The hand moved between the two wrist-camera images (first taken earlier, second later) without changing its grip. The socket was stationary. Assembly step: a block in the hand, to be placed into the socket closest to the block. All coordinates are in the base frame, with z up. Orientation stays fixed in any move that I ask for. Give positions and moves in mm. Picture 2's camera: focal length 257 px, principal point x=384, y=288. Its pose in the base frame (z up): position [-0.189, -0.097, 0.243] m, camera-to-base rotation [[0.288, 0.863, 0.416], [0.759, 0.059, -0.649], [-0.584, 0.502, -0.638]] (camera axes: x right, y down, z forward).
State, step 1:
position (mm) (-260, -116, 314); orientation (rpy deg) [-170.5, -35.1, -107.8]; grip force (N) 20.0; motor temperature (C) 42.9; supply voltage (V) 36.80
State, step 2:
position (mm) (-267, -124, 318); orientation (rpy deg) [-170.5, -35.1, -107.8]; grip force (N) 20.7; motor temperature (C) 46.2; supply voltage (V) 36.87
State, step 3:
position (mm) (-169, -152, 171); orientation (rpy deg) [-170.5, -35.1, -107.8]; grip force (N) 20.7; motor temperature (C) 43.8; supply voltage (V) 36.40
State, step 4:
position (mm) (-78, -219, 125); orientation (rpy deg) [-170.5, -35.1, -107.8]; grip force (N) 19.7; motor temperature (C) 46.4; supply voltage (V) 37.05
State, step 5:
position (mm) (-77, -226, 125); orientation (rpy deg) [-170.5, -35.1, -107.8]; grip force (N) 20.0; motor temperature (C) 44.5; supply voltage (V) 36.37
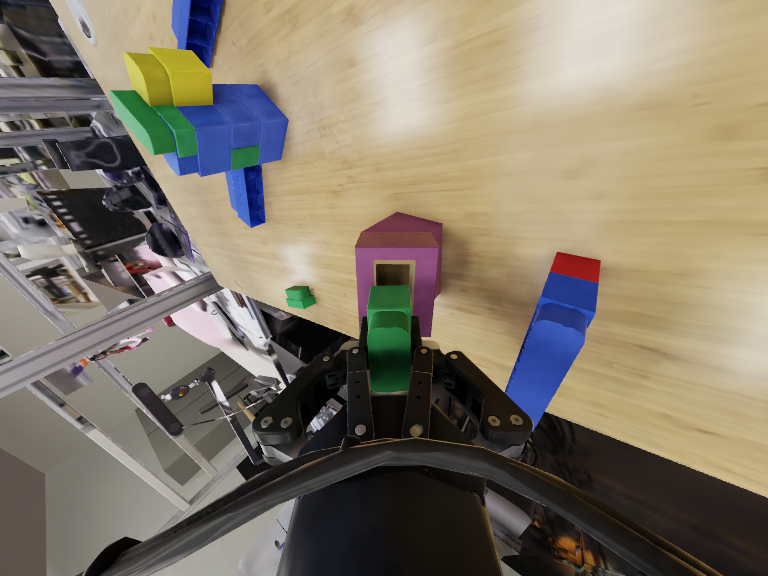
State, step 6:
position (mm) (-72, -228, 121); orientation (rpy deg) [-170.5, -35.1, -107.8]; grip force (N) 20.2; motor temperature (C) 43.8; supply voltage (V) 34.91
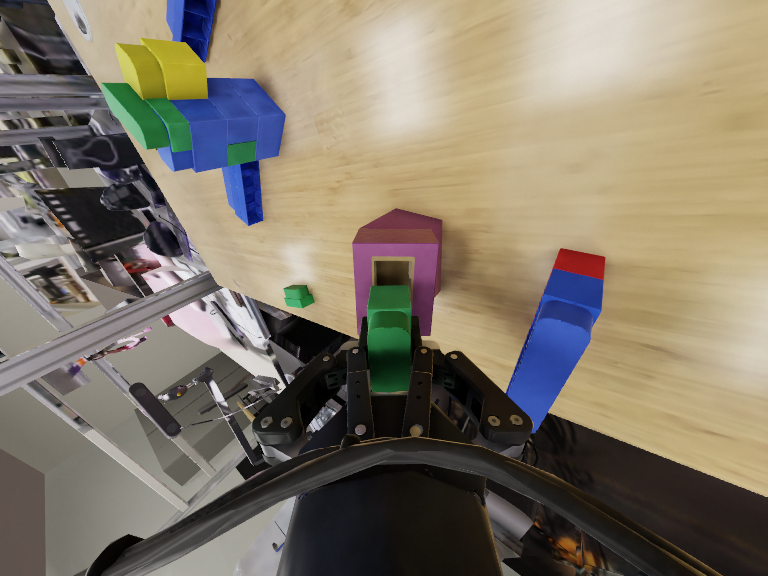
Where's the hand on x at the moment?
-72 mm
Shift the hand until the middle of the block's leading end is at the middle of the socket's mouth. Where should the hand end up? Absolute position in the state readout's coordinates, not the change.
(-88, -229, 108)
